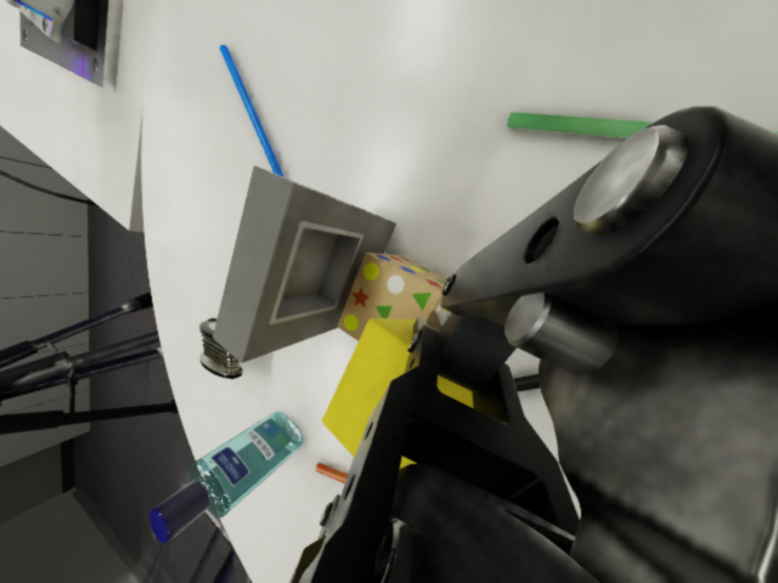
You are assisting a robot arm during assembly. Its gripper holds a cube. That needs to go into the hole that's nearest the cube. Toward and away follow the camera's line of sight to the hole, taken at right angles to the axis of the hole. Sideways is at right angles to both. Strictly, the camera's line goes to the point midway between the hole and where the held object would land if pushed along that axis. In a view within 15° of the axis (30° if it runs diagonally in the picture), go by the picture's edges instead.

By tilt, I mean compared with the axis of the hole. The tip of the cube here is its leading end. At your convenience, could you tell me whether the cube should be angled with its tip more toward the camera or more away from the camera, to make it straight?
Toward
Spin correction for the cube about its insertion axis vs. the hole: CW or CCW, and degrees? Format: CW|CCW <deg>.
CCW 7
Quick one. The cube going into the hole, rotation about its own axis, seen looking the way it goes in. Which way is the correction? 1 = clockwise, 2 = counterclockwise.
2
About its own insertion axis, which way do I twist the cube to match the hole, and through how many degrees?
Counterclockwise, through 7 degrees.
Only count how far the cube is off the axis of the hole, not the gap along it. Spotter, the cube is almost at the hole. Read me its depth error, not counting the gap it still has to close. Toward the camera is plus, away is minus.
+3.0 mm
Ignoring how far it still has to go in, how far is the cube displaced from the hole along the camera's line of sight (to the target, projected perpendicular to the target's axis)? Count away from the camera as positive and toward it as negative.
-3.0 mm
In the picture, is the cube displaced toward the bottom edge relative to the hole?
Yes
